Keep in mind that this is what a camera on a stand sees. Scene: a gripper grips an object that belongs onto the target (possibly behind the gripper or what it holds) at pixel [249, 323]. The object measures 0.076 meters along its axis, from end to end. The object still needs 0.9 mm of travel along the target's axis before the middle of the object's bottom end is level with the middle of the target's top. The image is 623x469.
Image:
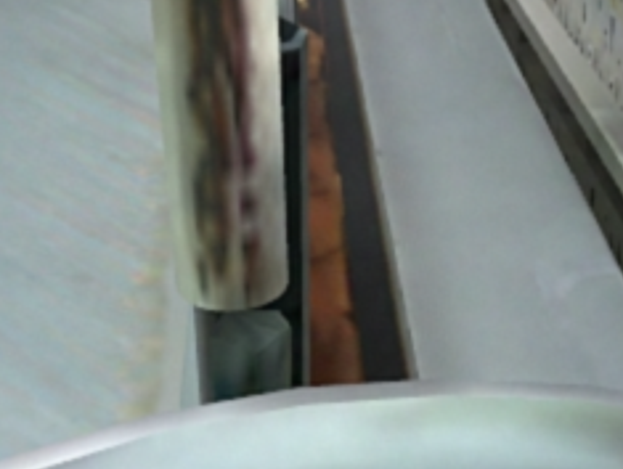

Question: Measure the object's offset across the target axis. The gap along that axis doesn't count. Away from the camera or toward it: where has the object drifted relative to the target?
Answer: Away from it
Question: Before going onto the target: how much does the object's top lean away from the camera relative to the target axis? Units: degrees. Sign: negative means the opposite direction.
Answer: -2
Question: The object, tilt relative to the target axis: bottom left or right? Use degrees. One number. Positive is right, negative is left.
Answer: 1
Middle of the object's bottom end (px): (232,281)
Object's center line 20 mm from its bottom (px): (221,115)
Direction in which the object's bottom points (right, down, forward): [-0.02, 0.86, 0.52]
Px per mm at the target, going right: 9.4
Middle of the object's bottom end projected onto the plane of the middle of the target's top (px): (232,289)
